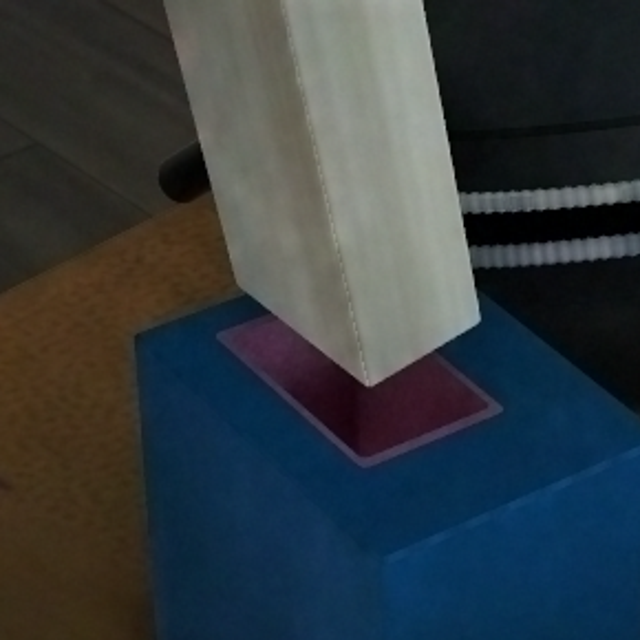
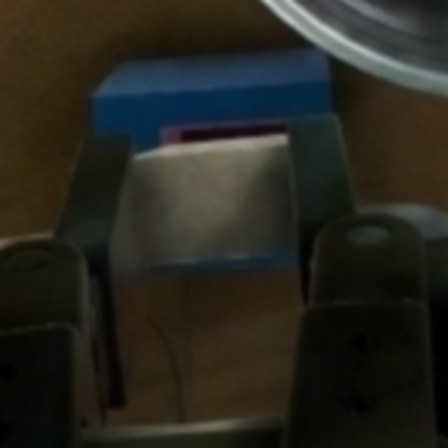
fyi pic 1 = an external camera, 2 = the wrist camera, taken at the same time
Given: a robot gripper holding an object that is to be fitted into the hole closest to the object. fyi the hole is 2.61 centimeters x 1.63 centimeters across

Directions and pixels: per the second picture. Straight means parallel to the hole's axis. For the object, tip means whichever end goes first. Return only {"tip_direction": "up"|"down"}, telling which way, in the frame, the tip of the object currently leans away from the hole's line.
{"tip_direction": "down"}

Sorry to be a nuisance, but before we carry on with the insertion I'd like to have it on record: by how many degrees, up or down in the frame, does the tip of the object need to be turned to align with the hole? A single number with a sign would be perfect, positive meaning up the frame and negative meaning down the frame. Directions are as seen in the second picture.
+10°

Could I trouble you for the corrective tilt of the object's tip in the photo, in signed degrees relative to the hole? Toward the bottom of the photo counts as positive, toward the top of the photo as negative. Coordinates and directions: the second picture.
-10°
